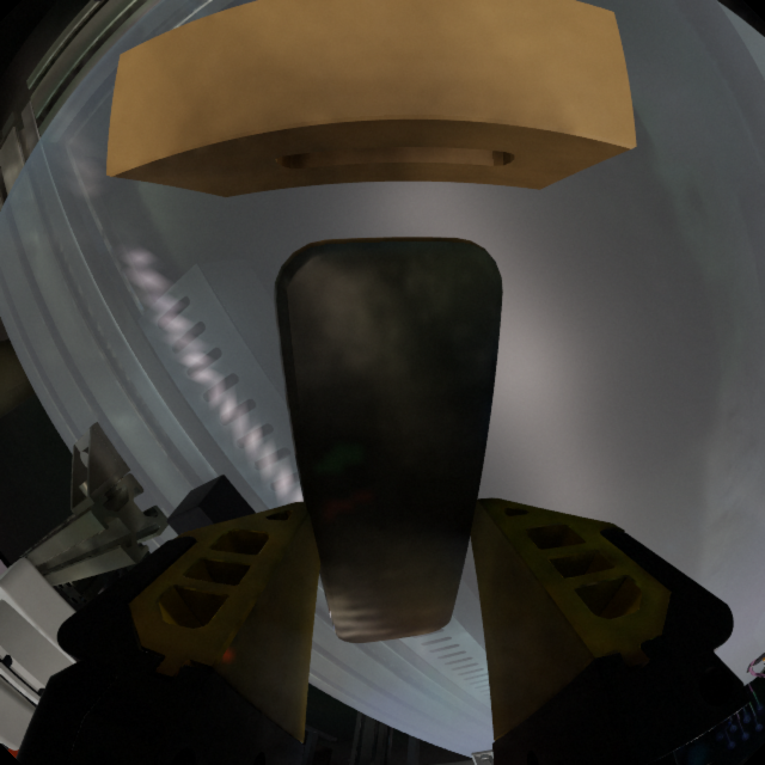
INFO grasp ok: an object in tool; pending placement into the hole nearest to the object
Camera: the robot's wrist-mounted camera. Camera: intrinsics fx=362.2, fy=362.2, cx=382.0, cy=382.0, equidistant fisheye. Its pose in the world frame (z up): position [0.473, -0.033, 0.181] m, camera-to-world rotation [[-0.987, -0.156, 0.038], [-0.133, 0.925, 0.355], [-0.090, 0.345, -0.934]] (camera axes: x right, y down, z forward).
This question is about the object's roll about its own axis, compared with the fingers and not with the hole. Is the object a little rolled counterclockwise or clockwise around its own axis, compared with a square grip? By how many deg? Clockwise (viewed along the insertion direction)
Clockwise, 8.5 deg

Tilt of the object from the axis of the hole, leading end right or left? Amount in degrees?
Left, 0.4 deg

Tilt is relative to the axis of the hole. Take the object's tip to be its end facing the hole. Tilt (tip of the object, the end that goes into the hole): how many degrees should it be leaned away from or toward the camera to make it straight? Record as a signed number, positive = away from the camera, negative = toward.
3.9°

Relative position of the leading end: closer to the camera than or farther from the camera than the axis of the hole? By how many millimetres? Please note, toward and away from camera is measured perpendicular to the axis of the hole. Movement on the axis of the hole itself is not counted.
Closer, 9 mm

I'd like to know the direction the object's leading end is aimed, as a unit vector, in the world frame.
[0.14, -0.99, 0.07]

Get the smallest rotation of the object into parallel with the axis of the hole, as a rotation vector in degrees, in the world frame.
[4, 1, 0]

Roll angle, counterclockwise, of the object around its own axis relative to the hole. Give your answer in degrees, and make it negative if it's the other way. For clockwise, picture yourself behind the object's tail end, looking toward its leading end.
-13.4

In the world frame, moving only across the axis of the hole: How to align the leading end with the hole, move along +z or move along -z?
-z
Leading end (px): (392, 237)
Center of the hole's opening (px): (394, 155)
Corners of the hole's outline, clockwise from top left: (268, 158), (520, 153), (505, 167), (288, 169)
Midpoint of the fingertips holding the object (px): (393, 517)
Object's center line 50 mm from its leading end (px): (394, 466)
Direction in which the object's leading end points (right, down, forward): [-0.02, -0.91, -0.41]
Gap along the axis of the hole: 18 mm
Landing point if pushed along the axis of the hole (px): (391, 142)
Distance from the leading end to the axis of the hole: 9 mm
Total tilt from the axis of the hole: 3.9 deg
